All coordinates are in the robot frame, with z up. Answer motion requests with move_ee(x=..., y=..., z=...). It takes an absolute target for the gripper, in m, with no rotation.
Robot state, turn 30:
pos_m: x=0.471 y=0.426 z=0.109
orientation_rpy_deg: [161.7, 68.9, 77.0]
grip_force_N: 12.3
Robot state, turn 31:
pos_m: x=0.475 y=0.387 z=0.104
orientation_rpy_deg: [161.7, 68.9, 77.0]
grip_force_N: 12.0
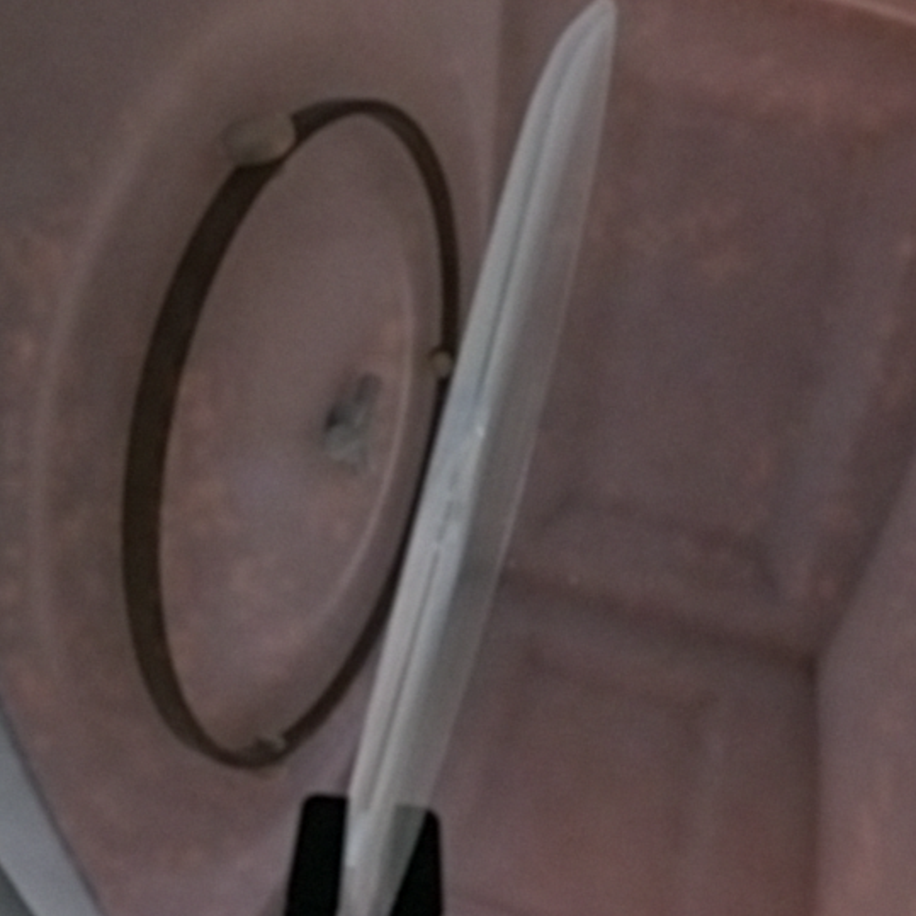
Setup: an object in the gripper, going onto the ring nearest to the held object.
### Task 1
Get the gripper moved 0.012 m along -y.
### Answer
move_ee(x=0.475, y=0.375, z=0.104)

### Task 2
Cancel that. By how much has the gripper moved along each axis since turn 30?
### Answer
x=0.004 y=-0.039 z=-0.005
